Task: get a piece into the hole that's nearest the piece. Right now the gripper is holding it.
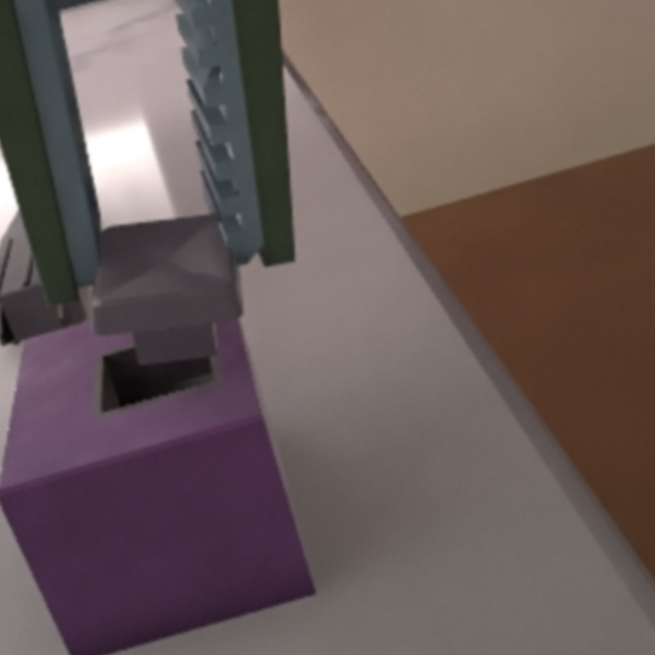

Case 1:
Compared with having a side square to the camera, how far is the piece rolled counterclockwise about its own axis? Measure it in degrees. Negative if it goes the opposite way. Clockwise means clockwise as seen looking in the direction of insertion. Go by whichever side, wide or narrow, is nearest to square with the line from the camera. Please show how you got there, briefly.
Across its leading end, its midline runs from [140, 341] to [215, 332]
Square to the camera, that would run from [140, 343] to [215, 330]
So it's rolled about 6° clockwise
Answer: -6

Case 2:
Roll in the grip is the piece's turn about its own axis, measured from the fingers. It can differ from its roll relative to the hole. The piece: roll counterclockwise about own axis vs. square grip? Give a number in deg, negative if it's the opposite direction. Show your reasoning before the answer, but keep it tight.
Across its leading end, its midline runs from [140, 341] to [215, 332]
Square in the fingers, that would run from [140, 344] to [215, 329]
So it's rolled about 7° clockwise
Answer: -7

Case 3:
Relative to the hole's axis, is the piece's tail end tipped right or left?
right

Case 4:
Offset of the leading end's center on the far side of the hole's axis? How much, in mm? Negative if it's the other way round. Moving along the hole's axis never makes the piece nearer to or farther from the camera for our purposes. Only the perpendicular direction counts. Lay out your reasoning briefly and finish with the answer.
Leading end at [177, 336], hole at [155, 368]
Gap along the axis ≈ 5.5 mm
Pushed straight in, it lands at [191, 376]
Its miss has a component of 19.7 px toward the camera
Scale that way ≈ 4.12 px/mm
Offset = 19.7 / 4.12 = 4.8 mm
Answer: -4.8

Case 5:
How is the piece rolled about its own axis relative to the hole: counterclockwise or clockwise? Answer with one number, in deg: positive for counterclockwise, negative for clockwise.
-5

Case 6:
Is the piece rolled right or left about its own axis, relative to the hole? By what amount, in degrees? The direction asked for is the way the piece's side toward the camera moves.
left, 5°

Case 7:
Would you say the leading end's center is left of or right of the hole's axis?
right

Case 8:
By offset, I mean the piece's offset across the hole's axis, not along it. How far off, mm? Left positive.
-3.7 mm

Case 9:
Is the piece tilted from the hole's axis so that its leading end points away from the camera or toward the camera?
away

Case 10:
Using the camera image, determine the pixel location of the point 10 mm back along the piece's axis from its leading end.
[165, 264]

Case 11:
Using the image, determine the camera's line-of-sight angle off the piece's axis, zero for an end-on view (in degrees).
54°

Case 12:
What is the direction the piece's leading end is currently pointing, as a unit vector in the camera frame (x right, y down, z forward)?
[0.10, 0.83, 0.55]

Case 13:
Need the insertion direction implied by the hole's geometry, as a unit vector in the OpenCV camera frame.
[0.25, 0.87, 0.43]
